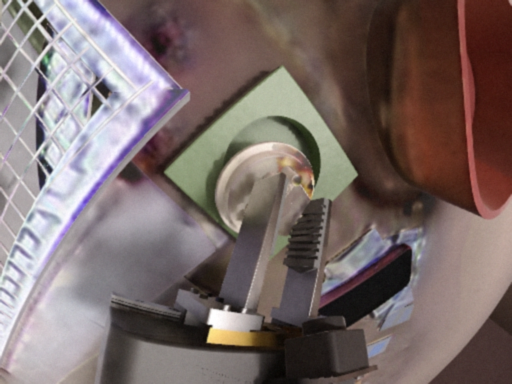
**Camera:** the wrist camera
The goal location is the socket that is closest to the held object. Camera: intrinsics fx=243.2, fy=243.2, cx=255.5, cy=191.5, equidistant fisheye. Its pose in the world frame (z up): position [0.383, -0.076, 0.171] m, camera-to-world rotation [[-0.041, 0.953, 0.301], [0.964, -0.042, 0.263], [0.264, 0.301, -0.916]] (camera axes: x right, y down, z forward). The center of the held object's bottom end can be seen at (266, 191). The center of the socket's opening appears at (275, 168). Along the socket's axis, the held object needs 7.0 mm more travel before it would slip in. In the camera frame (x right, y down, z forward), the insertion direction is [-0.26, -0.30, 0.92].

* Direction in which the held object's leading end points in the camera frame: [-0.31, -0.42, 0.85]
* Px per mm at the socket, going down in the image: 1.4
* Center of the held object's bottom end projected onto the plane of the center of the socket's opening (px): (262, 188)

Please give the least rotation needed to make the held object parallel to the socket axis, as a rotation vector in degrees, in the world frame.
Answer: [3, -8, 0]

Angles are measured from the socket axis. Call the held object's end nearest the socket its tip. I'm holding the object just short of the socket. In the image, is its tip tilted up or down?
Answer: Up

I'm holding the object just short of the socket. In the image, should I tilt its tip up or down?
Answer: Down

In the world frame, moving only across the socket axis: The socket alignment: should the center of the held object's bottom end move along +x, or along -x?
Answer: -x

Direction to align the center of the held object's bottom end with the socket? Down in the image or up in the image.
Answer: Up

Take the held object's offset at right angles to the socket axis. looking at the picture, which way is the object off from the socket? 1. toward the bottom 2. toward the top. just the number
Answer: 1

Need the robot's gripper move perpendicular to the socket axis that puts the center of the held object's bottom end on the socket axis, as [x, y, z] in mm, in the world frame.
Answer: [-13.6, 8.0, 0.0]

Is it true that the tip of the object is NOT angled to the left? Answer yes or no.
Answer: no
